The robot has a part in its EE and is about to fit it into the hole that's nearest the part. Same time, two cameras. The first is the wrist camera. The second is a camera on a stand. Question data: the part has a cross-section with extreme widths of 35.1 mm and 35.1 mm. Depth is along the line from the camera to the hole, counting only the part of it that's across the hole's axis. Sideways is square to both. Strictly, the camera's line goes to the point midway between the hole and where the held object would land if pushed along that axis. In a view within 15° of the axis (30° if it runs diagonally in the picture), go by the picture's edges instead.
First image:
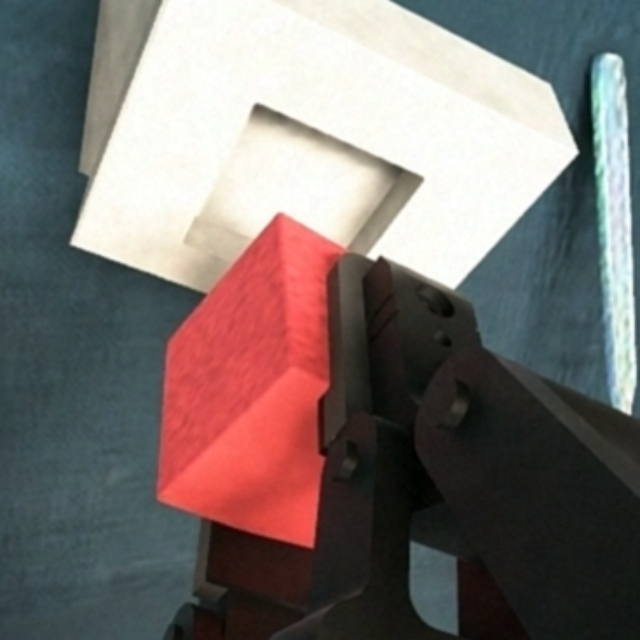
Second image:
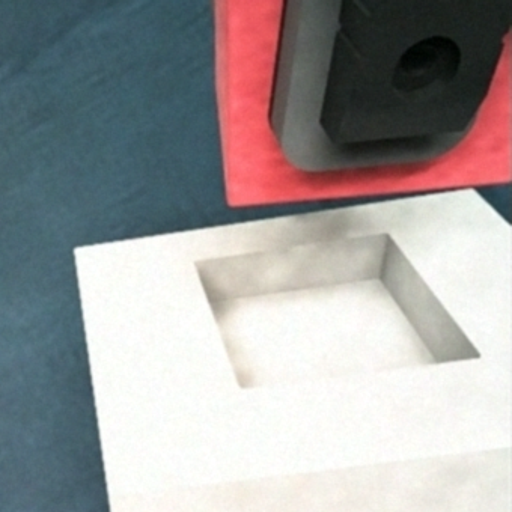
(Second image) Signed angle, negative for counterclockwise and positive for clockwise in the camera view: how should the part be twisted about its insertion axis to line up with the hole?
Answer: -10°
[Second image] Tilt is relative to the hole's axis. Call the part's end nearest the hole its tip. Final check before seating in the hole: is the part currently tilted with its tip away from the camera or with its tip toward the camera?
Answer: It is tilted with its tip 4° away from the camera.
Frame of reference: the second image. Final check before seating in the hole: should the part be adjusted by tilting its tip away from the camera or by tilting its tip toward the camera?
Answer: It should be adjusted by tilting its tip 4° toward the camera.
